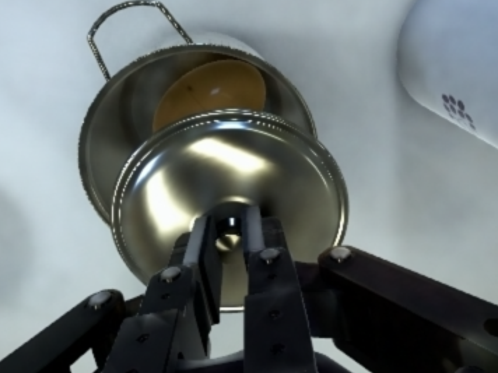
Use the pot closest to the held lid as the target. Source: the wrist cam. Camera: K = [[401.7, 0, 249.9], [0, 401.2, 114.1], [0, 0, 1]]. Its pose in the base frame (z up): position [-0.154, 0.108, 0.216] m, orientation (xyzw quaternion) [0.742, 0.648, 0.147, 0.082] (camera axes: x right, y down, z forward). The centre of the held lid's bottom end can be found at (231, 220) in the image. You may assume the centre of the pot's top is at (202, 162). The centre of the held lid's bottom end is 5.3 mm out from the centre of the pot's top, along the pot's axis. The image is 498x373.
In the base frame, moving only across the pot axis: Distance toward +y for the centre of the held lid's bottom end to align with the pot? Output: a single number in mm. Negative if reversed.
-8
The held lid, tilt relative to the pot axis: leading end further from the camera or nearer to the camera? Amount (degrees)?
nearer, 1.6 deg
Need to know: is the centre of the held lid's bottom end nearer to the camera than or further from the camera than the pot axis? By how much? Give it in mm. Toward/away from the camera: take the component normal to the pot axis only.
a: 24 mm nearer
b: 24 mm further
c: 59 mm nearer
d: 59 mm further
b
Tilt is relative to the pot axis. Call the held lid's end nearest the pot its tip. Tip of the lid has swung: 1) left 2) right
2
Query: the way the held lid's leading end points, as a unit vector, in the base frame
[-0.02, 0.06, -1.00]
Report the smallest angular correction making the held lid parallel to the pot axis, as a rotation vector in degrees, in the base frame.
[-3, -1, 0]
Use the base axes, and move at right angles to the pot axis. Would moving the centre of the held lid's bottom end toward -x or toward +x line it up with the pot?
-x
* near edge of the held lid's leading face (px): (225, 108)
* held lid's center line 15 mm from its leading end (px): (232, 244)
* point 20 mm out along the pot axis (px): (202, 187)
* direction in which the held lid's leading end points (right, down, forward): [-0.06, -0.34, 0.94]
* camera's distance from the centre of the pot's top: 16.2 cm
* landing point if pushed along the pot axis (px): (230, 213)
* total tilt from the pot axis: 3.5 deg
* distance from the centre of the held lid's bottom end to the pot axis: 26 mm
